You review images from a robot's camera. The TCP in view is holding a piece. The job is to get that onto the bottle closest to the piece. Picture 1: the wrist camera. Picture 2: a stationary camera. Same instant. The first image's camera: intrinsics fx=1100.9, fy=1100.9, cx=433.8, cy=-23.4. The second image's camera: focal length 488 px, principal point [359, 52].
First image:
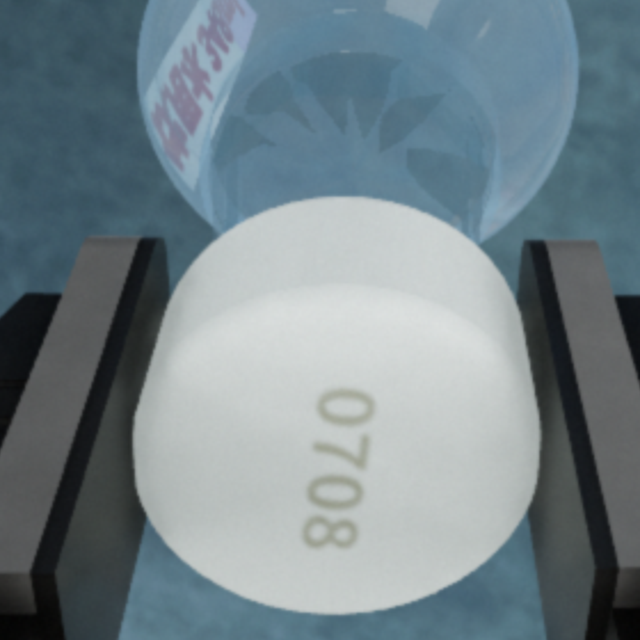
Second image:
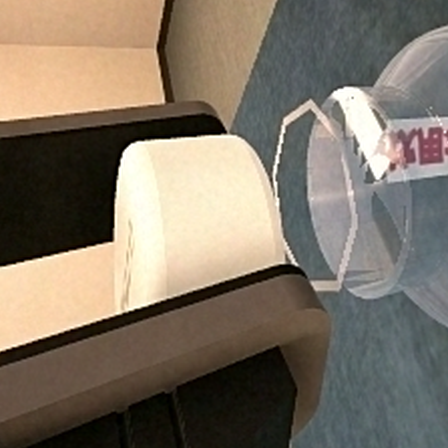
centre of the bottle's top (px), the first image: [348, 217]
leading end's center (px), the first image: [344, 344]
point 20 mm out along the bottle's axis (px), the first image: [337, 341]
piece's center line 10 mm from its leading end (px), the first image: [340, 416]
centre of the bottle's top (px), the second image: [308, 194]
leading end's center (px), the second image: [243, 250]
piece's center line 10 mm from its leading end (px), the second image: [176, 265]
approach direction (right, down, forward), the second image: [0.85, 0.02, 0.53]
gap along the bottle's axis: 9 mm
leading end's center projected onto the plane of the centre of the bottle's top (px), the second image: [298, 240]
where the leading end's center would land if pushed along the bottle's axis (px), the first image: [348, 287]

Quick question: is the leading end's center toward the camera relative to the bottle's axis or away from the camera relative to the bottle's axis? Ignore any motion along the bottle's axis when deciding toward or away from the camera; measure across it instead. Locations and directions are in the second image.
away

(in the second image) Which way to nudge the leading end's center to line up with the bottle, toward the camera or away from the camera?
toward

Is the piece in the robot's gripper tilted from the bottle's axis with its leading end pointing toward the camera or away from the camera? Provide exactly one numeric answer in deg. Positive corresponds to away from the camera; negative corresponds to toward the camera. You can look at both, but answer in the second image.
0

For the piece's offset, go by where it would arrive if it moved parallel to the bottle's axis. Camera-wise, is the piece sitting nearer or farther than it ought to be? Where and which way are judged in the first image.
farther
